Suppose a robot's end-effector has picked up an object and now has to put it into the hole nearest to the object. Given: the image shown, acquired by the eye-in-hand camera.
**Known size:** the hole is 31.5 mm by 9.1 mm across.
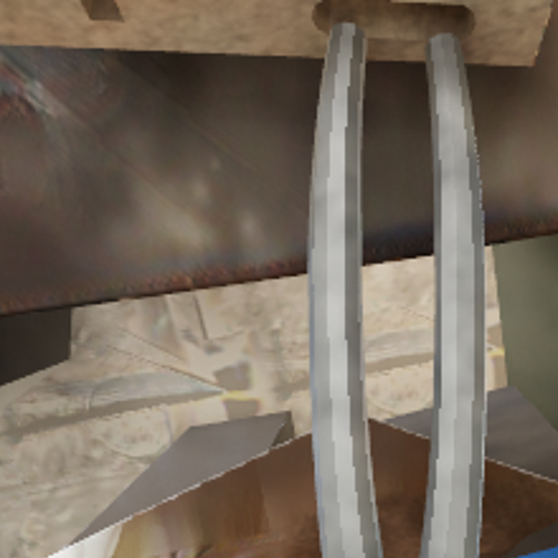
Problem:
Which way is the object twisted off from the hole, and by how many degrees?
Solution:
Clockwise, 5°

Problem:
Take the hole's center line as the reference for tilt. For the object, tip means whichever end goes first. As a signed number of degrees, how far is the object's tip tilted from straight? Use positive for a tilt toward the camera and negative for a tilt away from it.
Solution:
-3°

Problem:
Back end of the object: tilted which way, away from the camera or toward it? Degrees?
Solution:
Toward the camera, 3°
